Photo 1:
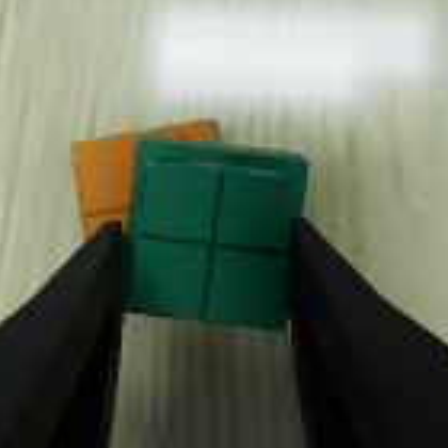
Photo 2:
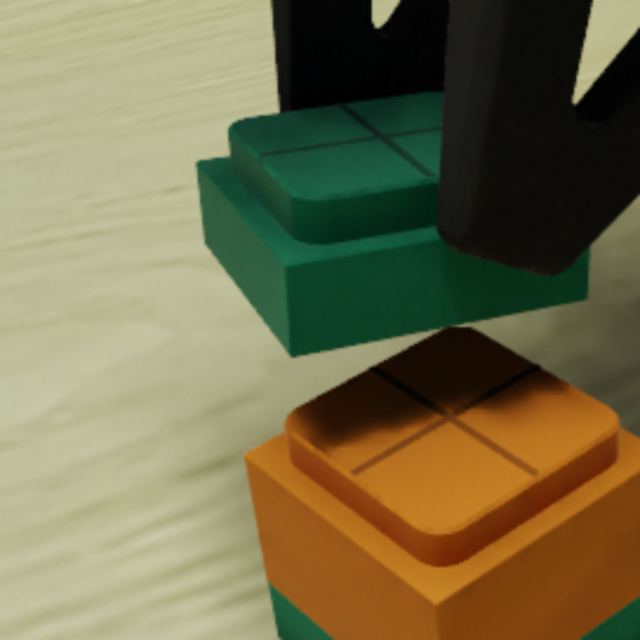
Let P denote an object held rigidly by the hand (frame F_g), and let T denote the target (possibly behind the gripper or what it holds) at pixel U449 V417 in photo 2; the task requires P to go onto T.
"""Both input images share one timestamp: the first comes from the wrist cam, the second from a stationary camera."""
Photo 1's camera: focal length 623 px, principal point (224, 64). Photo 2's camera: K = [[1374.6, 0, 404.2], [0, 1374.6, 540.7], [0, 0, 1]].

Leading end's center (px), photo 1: (212, 222)
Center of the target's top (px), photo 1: (144, 205)
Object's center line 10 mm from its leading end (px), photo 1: (212, 237)
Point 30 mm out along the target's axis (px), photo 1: (106, 228)
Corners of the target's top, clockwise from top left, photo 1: (74, 153), (195, 132), (216, 259), (92, 279)
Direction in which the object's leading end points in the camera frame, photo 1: [-0.03, -0.01, 1.00]
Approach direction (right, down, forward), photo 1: [0.08, 0.10, 0.99]
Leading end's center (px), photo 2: (386, 270)
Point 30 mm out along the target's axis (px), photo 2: (435, 147)
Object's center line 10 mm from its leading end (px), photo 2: (383, 179)
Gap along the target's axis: 9.0 mm
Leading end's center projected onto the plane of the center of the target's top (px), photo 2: (392, 340)
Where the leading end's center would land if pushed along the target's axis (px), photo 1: (216, 216)
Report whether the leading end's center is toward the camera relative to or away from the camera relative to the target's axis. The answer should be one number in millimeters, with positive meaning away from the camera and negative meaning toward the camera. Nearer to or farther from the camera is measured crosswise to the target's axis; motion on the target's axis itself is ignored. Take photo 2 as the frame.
14.6
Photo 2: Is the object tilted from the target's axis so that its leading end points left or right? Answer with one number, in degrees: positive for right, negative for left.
-3
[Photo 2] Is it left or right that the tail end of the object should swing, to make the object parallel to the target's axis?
Left
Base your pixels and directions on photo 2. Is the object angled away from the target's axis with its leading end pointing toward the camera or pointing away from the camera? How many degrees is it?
Toward, 8°
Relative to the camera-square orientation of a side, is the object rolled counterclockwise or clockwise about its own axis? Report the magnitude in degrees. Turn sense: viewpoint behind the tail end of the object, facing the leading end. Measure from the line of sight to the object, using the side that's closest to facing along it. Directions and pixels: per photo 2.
Counterclockwise, 21°
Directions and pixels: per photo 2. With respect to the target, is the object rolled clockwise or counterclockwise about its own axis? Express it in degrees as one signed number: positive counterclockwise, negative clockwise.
-18
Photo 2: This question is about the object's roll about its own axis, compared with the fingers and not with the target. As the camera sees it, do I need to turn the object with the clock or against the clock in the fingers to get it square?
against
